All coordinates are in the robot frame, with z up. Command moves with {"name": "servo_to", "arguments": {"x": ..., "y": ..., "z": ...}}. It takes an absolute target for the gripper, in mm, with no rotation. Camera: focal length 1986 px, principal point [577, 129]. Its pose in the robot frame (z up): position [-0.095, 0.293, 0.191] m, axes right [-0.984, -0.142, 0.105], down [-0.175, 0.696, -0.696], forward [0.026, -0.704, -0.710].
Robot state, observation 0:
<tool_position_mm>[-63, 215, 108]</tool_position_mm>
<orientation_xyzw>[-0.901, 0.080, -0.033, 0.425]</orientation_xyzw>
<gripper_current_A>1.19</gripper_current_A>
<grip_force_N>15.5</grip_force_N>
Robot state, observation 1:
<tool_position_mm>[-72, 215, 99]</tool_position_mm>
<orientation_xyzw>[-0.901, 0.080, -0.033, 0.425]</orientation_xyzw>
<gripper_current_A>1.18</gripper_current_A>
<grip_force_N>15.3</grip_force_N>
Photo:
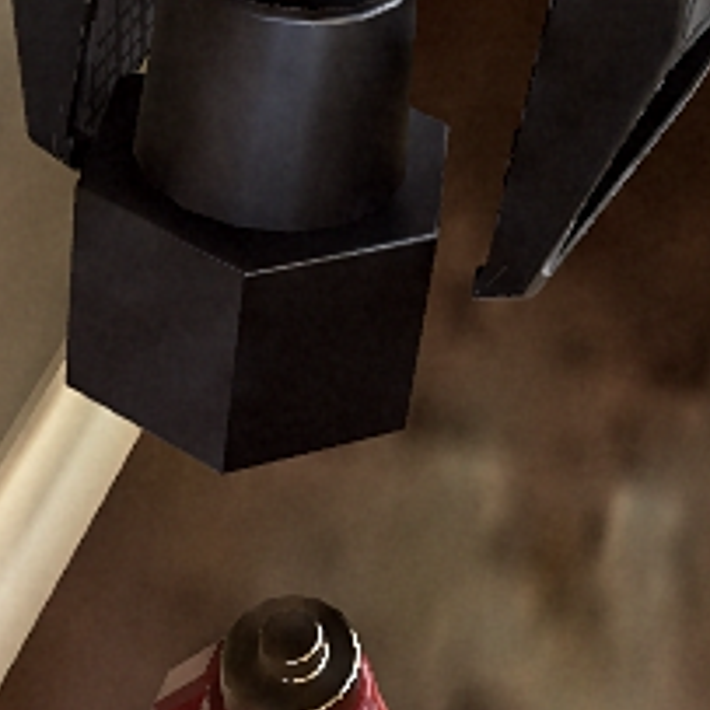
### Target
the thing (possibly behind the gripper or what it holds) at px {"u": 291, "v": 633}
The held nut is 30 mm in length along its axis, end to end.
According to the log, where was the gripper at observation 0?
[-63, 215, 108]
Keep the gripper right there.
{"name": "servo_to", "arguments": {"x": -72, "y": 215, "z": 99}}
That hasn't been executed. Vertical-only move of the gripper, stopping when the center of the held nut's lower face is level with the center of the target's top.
{"name": "servo_to", "arguments": {"x": -72, "y": 215, "z": 67}}
